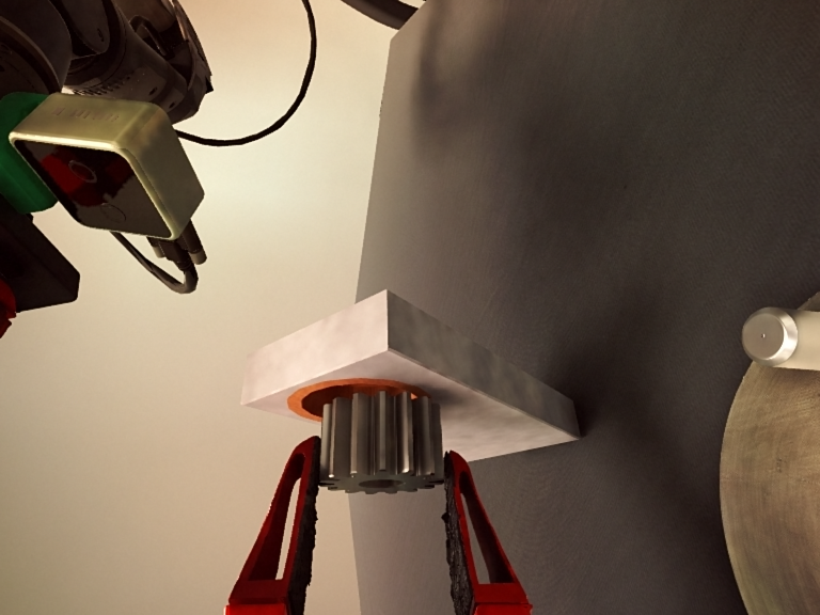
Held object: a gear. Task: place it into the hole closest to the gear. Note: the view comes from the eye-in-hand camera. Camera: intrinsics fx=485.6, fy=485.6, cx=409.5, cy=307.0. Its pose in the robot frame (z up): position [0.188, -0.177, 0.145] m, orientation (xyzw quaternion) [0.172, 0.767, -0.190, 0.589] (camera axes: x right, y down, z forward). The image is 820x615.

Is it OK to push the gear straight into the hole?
No. Shift the gear 7.7 mm to the left and 6.1 mm away from the viewer. Then slide it straight in.
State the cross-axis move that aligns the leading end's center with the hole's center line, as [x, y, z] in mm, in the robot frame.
[7.4, 0.0, 6.5]
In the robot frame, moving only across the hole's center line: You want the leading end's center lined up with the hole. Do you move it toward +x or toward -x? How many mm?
+x, 7.4 mm
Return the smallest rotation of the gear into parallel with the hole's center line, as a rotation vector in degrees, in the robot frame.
[-1, 0, 0]
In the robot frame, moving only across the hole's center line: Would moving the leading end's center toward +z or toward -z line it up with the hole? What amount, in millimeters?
+z, 6.5 mm
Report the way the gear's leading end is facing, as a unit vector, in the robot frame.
[0.00, -1.00, -0.01]
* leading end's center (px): (381, 410)
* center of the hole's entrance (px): (360, 404)
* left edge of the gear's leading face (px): (322, 410)
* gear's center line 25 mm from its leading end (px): (381, 483)
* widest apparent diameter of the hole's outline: 117 px
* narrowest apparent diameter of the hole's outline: 38 px
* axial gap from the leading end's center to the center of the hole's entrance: 4.2 mm
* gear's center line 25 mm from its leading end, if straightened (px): (382, 483)
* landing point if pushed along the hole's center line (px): (381, 399)
